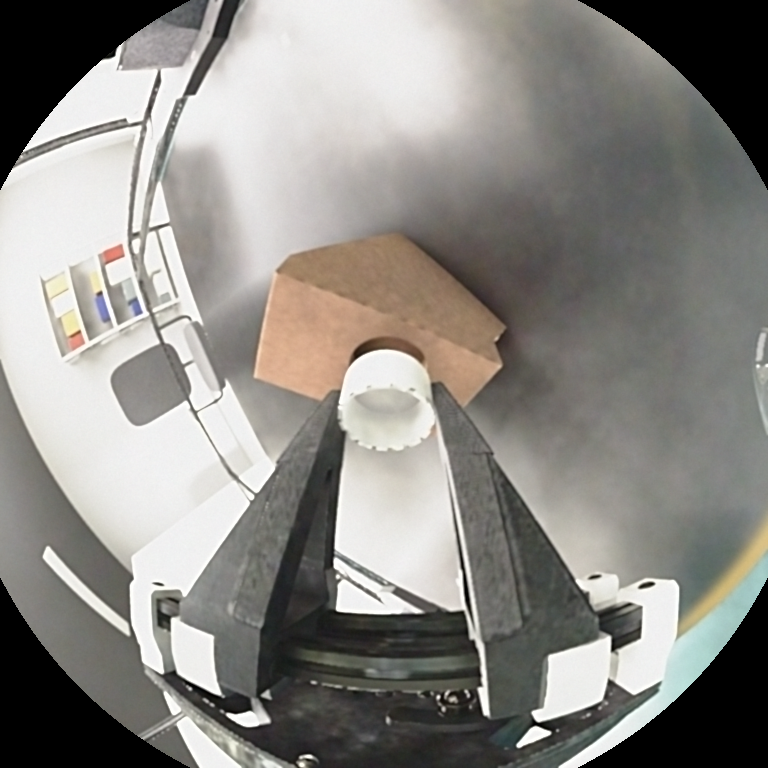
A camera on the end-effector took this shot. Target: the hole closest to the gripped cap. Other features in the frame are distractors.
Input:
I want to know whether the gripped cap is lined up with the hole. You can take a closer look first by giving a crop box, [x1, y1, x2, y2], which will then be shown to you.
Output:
[290, 290, 490, 490]
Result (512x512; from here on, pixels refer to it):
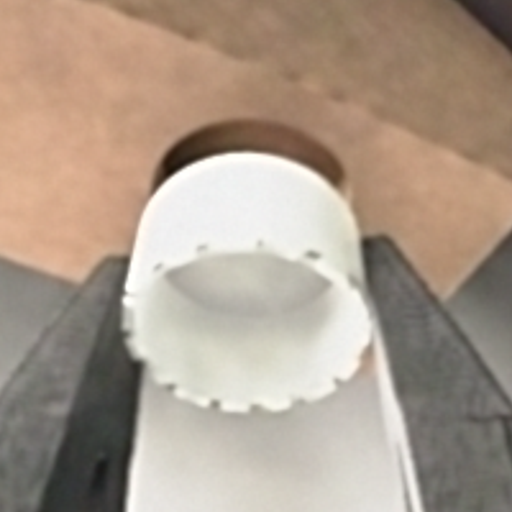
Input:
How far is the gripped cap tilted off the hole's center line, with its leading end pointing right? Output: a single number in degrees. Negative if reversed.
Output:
-1
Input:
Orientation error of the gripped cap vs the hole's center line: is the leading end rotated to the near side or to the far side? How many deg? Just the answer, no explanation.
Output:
4° to the far side
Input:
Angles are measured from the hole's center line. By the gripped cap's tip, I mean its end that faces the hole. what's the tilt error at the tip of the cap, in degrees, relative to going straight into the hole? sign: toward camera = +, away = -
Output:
-4°
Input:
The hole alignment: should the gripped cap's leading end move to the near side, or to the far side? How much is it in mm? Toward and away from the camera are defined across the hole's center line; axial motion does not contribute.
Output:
4 mm to the far side
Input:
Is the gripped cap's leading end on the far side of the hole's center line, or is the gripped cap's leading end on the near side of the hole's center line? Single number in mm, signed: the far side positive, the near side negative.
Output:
-4
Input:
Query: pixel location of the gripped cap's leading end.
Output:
(250, 239)
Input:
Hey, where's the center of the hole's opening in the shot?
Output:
(250, 200)
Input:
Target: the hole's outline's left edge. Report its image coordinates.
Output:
(150, 194)
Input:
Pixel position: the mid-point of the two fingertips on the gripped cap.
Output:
(245, 252)
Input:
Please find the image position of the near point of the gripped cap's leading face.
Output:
(256, 151)
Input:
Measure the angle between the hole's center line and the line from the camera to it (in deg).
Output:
41
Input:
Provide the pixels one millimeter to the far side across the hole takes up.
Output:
4.9
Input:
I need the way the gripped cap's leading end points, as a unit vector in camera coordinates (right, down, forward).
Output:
[0.04, -0.65, 0.76]
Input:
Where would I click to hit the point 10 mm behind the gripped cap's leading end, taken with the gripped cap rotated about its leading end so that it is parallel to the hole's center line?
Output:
(247, 292)
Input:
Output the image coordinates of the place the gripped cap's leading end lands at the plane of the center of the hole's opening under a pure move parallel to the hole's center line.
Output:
(254, 181)
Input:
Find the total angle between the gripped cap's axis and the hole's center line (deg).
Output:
4
